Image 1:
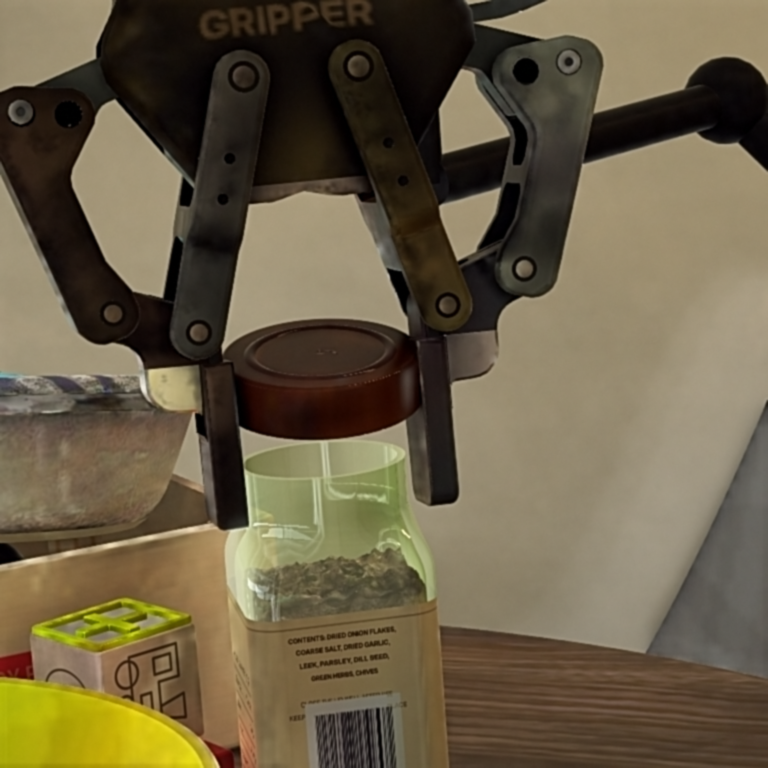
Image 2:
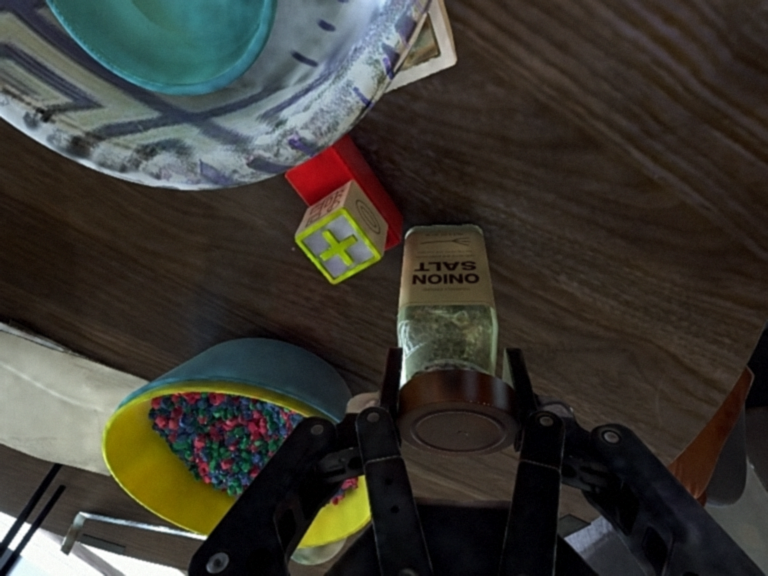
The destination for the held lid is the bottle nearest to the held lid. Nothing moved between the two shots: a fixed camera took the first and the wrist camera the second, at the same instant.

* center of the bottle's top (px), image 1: (320, 459)
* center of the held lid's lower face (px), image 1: (322, 401)
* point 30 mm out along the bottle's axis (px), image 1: (309, 327)
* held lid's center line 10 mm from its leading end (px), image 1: (320, 360)
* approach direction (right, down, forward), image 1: [0.07, 0.98, 0.20]
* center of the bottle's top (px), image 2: (448, 392)
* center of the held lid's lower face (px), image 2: (456, 402)
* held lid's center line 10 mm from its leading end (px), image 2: (457, 426)
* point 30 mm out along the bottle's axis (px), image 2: (450, 457)
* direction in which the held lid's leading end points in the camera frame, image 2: [0.08, -0.73, 0.68]
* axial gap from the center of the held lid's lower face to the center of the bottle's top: 11.3 mm
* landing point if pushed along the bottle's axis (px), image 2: (455, 379)
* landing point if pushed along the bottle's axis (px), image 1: (326, 450)
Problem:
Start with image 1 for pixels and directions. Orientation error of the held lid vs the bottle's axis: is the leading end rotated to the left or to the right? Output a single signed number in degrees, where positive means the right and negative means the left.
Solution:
-1
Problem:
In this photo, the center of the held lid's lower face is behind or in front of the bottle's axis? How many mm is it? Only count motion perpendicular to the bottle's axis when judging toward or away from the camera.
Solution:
behind, 8.2 mm
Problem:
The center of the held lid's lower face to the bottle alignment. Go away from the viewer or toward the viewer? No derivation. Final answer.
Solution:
toward
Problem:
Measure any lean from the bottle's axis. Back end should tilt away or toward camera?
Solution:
away
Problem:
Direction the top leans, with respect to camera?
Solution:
Toward the camera.
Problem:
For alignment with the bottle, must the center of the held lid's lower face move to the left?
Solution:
yes
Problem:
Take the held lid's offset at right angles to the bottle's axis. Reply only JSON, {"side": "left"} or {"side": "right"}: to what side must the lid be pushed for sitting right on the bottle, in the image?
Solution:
{"side": "left"}
